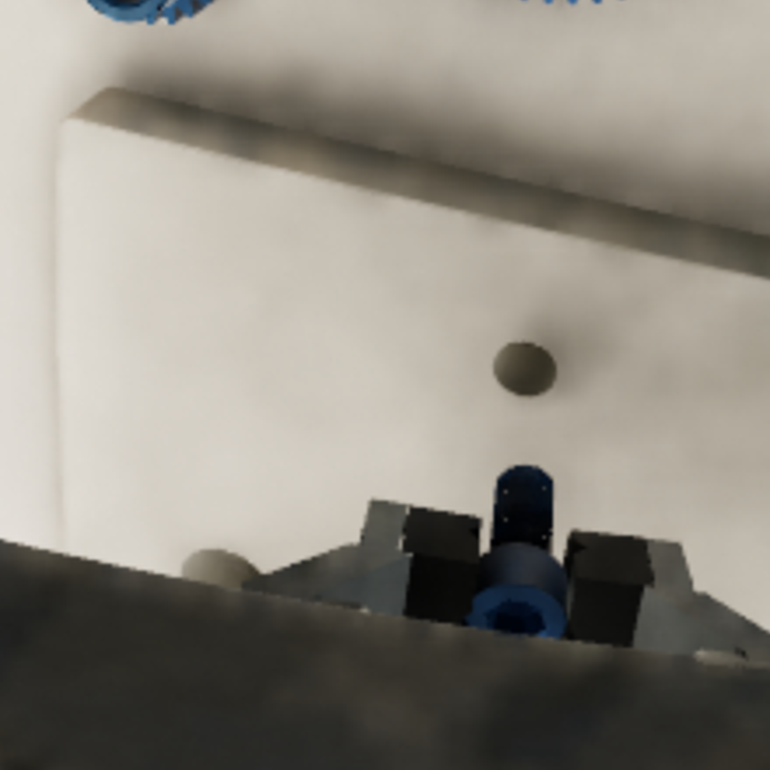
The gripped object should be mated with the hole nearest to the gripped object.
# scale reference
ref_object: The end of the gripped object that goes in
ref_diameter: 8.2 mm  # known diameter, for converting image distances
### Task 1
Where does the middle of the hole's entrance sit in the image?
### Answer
(524, 370)
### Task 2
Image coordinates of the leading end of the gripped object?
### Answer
(524, 485)
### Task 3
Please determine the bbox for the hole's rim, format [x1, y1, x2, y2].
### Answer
[493, 342, 555, 396]
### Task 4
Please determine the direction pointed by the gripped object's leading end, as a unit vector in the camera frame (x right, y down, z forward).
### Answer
[0.00, -0.37, 0.93]
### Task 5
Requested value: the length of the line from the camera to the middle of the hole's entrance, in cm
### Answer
20.1 cm
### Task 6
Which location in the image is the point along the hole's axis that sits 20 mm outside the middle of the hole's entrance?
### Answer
(497, 447)
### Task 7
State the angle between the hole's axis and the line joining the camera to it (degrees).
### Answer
33.1 degrees
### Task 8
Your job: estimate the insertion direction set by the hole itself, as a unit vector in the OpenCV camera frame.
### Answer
[0.13, -0.35, 0.93]
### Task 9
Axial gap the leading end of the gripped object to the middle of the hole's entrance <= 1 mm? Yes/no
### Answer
No
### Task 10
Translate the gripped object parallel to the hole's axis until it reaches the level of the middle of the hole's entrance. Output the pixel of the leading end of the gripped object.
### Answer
(540, 434)
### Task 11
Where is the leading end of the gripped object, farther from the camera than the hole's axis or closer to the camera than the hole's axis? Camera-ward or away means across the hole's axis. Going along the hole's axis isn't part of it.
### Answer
Farther
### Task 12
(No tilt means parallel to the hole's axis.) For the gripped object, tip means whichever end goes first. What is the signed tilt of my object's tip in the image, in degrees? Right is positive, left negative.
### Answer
-7.4°
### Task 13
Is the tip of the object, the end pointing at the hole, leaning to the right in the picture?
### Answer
No
